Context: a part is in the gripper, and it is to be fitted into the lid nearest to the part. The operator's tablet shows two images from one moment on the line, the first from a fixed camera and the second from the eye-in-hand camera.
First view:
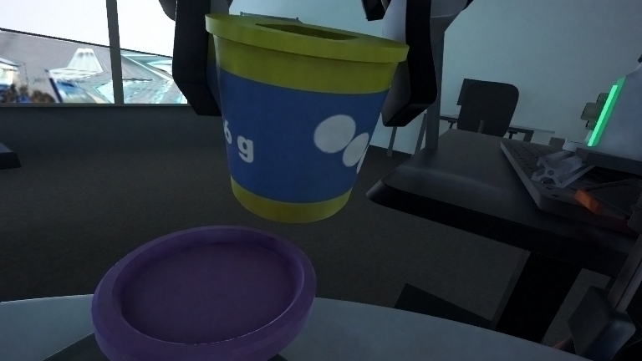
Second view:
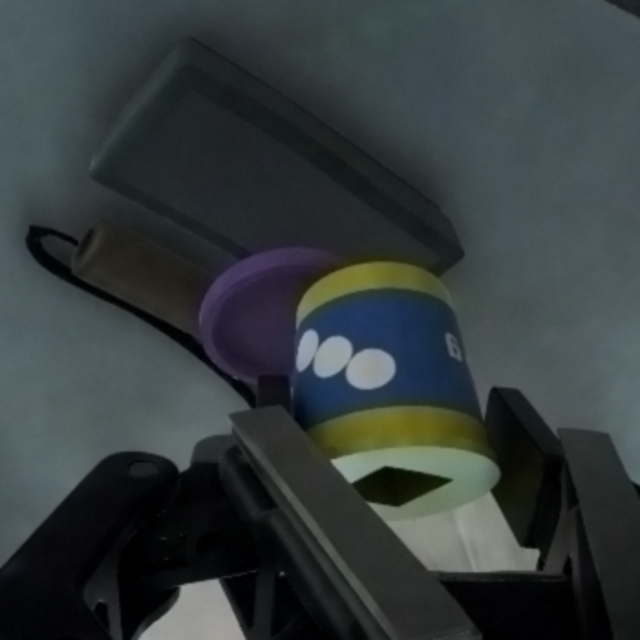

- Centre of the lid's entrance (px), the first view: (218, 270)
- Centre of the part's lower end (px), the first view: (292, 187)
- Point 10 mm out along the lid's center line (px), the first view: (219, 236)
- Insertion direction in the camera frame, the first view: [-0.14, 0.94, 0.31]
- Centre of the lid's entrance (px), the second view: (290, 330)
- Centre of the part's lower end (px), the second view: (373, 306)
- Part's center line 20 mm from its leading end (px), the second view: (381, 378)
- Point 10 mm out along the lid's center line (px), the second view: (293, 356)
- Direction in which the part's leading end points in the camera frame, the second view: [0.00, -0.89, 0.46]
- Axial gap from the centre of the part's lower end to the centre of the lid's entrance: 15.6 mm
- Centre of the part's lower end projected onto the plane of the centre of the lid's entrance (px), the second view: (364, 265)
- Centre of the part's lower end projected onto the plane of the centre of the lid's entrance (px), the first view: (287, 229)

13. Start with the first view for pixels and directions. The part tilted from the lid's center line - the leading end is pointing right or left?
Right

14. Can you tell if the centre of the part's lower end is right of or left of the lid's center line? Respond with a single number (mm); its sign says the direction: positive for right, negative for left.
+18.9

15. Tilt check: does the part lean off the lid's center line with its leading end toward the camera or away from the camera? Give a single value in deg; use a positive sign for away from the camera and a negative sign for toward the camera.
+12

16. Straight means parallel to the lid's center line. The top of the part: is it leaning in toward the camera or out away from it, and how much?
In toward the camera, 12 degrees

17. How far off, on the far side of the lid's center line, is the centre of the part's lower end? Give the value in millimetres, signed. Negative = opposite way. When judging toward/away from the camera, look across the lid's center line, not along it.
+23.3

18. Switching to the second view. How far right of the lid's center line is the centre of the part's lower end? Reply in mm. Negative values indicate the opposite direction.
+22.5

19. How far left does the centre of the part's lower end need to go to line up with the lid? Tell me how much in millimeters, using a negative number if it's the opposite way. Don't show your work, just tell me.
+22.5
